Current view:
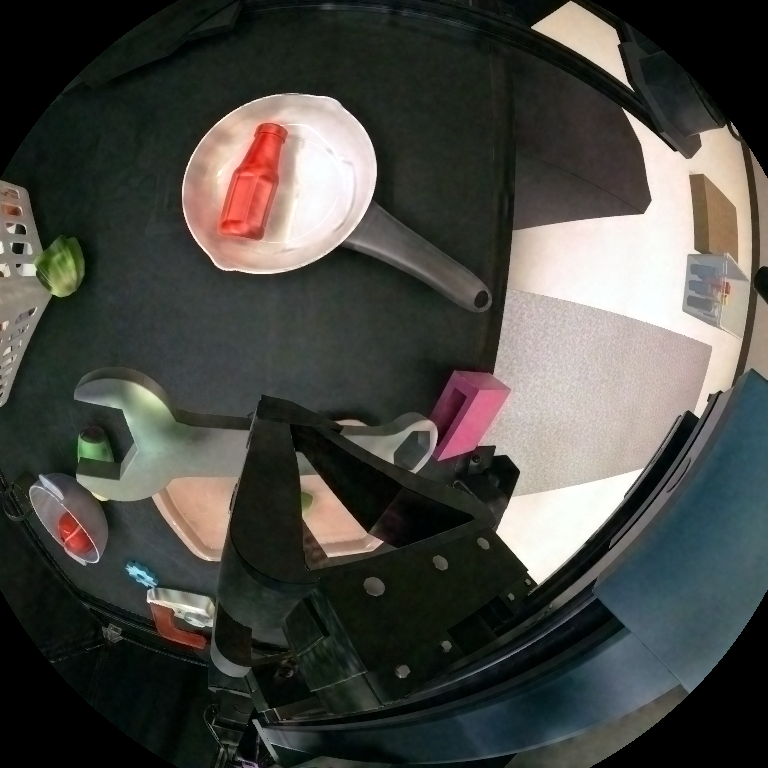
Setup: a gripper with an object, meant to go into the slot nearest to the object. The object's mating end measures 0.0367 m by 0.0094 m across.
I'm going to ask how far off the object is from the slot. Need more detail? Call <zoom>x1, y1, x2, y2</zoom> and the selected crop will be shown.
<zoom>180, 250, 540, 610</zoom>
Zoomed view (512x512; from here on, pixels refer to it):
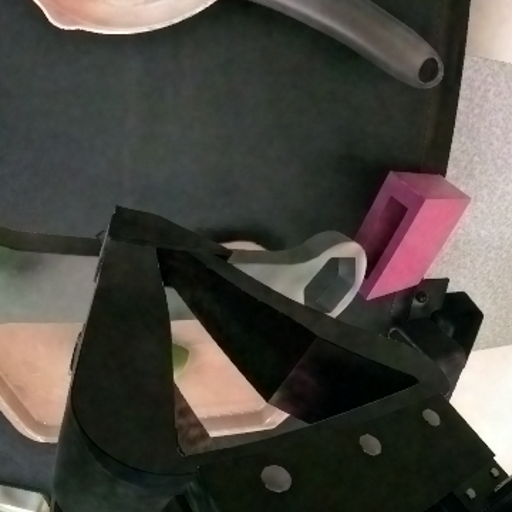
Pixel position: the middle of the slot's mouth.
[379, 239]
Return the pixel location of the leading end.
[352, 279]
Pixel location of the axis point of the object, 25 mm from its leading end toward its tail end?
[310, 280]
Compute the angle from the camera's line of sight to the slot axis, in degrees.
37
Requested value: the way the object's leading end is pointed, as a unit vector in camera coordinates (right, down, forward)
[0.71, 0.13, 0.69]
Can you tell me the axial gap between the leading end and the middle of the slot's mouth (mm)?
14.9
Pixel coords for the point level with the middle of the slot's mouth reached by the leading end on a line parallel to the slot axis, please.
[375, 274]
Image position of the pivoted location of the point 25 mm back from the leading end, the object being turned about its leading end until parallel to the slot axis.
[307, 288]
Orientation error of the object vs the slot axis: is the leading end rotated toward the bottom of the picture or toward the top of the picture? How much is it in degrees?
6° down
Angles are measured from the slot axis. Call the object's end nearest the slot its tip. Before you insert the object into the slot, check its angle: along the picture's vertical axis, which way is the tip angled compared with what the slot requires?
Down
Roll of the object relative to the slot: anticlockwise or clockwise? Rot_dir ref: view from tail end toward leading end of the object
Anticlockwise
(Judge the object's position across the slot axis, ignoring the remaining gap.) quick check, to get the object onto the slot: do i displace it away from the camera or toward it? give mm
toward the camera, 5.1 mm
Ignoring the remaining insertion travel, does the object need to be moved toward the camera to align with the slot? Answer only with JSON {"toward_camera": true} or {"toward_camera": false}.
{"toward_camera": true}
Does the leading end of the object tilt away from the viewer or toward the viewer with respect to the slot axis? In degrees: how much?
4° away
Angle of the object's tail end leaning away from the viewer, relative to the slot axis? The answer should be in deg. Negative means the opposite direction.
-4
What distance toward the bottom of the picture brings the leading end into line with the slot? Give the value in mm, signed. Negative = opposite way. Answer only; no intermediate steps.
-14.3
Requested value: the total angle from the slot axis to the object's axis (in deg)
8
